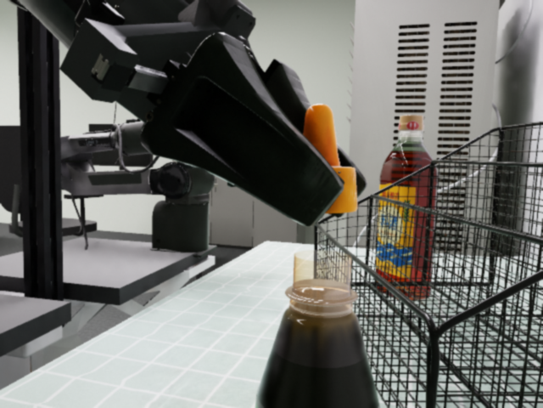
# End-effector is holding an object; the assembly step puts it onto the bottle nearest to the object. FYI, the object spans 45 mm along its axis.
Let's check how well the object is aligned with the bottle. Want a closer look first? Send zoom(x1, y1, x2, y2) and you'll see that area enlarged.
zoom(220, 60, 490, 330)
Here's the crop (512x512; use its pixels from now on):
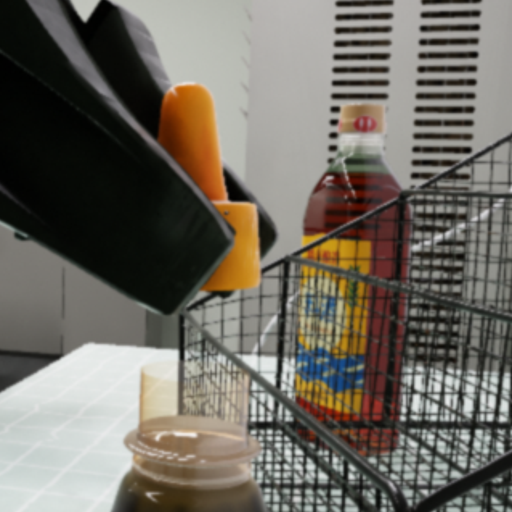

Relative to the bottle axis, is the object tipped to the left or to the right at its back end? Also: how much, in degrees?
2 degrees left

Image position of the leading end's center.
(189, 285)

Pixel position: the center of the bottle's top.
(192, 429)

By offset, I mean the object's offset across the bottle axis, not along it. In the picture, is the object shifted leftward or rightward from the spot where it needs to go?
It's shifted leftward.

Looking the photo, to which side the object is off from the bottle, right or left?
Left

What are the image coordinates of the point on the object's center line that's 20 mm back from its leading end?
(188, 195)

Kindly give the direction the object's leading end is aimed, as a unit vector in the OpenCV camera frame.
[0.01, 1.00, 0.06]

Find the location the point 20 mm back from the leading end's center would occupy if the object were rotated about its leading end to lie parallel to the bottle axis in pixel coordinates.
(192, 195)

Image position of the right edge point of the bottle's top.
(249, 432)

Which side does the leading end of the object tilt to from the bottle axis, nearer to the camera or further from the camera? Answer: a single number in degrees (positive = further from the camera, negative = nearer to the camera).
-1

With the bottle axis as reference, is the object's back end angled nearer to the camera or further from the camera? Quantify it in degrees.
1 degree further

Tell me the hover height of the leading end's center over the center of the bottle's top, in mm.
34.2

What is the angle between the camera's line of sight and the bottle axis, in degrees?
75

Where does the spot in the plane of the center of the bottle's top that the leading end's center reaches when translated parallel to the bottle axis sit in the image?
(183, 435)

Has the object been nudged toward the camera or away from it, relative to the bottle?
Toward it

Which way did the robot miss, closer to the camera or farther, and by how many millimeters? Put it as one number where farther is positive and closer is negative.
-5.0 mm
